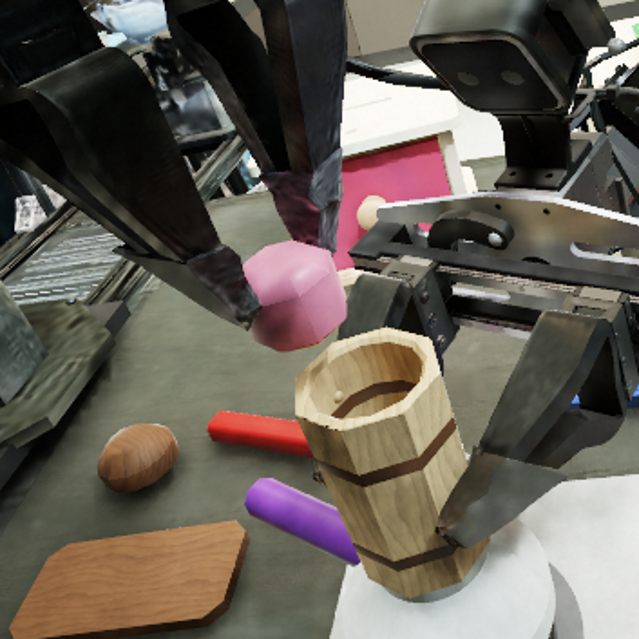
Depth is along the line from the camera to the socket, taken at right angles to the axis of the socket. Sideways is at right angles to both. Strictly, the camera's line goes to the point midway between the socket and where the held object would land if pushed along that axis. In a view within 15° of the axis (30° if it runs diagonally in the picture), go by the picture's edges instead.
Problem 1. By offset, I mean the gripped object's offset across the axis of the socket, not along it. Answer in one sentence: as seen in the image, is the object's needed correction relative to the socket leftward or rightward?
Its needed correction is rightward.

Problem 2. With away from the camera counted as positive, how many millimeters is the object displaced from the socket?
14.8 mm

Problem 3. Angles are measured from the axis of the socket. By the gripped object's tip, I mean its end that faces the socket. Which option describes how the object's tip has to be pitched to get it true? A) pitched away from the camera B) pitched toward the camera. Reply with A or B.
B

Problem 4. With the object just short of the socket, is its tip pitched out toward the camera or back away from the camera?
Back away from the camera

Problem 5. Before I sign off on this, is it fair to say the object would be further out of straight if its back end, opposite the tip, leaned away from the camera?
No
